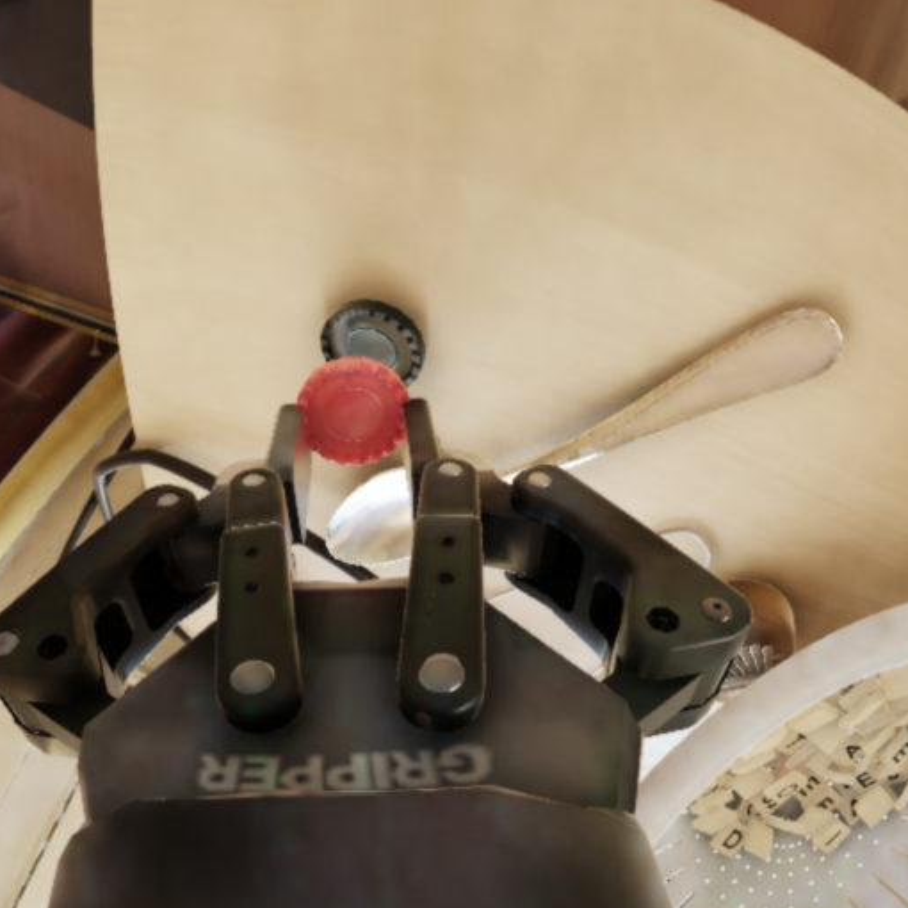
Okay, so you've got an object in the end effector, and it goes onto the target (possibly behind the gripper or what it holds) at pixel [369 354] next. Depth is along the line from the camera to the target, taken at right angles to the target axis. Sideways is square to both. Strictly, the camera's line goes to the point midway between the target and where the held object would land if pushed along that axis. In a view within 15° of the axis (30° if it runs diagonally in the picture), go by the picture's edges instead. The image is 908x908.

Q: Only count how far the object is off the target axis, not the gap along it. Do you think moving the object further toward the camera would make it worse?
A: No

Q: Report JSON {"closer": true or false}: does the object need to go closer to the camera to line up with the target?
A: {"closer": true}

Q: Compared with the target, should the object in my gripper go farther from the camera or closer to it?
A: It should go closer to the camera.

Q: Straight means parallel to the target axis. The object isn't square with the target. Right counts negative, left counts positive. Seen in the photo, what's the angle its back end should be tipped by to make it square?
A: 13°

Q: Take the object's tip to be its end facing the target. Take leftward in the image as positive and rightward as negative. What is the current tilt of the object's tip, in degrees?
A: 13°

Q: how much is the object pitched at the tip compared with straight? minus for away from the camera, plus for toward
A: -24°

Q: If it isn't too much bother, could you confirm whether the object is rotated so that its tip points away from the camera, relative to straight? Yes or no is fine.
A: Yes

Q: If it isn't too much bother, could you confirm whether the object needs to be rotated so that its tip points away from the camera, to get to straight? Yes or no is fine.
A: No

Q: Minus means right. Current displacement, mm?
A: -3 mm

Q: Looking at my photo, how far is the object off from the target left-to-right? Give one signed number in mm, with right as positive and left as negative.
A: +3 mm

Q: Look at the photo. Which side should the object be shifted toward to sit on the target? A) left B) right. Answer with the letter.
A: A
